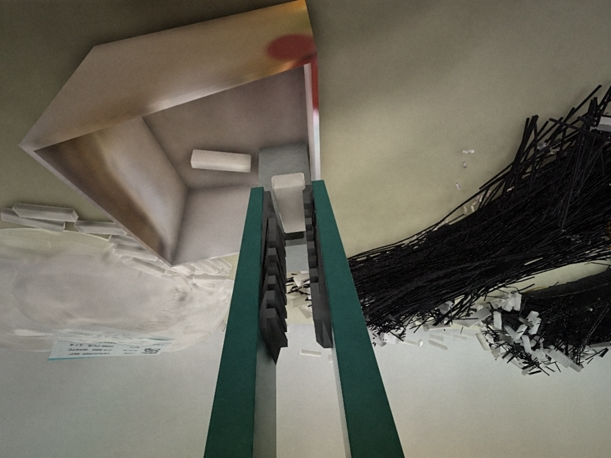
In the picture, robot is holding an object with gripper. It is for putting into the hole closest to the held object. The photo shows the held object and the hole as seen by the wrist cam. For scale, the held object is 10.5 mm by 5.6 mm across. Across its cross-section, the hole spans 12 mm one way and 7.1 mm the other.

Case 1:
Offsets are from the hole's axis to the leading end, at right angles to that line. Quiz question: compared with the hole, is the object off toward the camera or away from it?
Toward it
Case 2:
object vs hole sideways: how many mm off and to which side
3 mm, right
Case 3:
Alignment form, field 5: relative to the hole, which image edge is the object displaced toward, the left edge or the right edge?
Right edge
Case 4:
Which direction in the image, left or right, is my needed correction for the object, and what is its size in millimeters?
Left, 3 mm
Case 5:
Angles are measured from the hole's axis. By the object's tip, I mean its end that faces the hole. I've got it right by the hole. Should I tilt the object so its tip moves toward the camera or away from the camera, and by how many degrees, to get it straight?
Tip toward the camera, 5°
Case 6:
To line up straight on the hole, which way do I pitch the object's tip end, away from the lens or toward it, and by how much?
Toward the lens, 5°
